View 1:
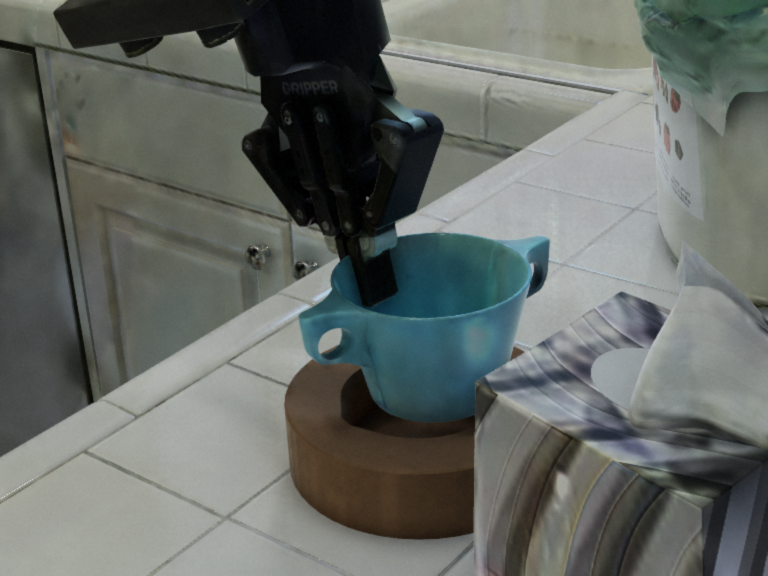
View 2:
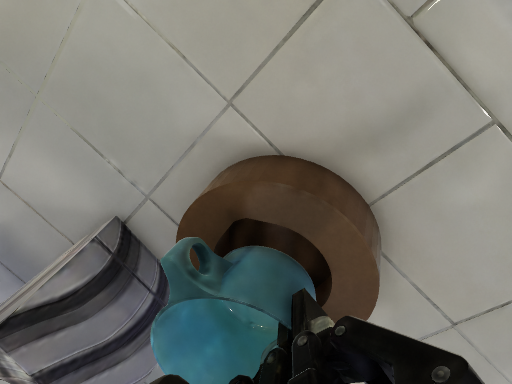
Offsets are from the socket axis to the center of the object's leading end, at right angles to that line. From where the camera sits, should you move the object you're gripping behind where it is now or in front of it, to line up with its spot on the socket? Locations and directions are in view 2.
In front
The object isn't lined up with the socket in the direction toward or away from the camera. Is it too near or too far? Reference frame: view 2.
Too far
